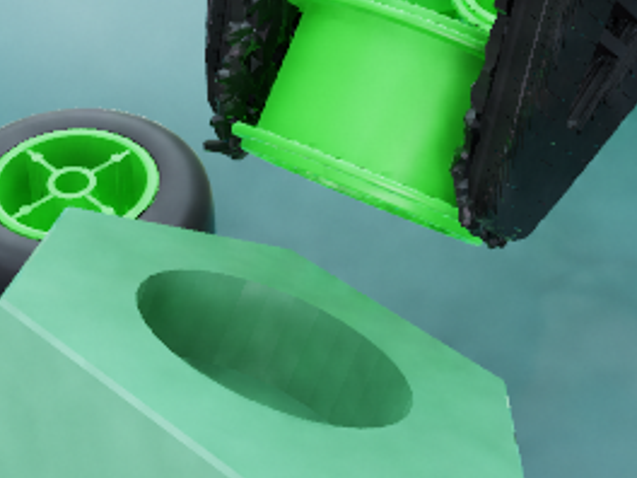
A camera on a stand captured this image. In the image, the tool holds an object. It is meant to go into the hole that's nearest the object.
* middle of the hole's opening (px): (274, 343)
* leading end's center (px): (357, 196)
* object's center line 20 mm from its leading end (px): (420, 44)
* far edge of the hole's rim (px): (294, 296)
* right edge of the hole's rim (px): (413, 404)
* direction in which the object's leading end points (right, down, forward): [-0.38, 0.92, -0.04]
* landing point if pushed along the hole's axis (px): (298, 338)
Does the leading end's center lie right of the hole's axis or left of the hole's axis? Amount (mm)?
right, 2.4 mm
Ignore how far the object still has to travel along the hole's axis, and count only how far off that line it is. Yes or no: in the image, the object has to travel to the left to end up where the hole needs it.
Yes
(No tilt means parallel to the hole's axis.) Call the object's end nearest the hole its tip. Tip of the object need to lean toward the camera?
No
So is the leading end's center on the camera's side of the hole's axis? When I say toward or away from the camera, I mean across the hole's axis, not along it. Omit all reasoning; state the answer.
no
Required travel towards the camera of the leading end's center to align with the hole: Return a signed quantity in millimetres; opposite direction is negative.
+4.4
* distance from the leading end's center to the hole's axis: 5.1 mm
